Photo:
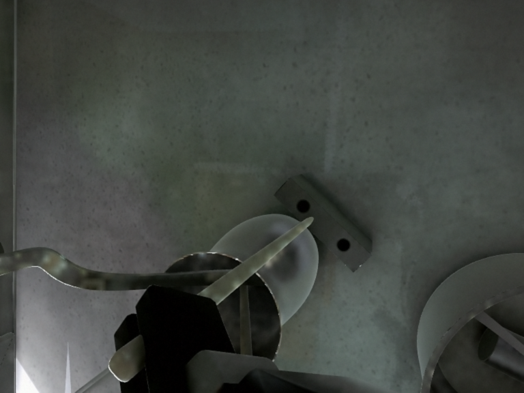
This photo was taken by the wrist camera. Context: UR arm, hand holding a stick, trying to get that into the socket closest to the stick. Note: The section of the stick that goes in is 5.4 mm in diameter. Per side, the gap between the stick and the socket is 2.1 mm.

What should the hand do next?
Shift the stick 8.8 mm left and 7.8 mm toward the top of the picture. Then push it straight in.
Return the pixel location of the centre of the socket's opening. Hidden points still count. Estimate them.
(303, 206)
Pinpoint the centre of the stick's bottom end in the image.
(312, 218)
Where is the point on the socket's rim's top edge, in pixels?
(303, 200)
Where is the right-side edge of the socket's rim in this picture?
(309, 206)
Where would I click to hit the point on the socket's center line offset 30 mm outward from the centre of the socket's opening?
(296, 211)
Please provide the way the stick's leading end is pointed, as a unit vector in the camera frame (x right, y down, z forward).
[0.30, -0.09, 0.95]
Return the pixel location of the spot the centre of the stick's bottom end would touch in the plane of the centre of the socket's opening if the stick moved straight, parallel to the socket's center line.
(314, 216)
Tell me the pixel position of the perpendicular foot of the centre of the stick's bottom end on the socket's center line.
(301, 207)
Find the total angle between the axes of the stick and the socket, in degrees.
2°
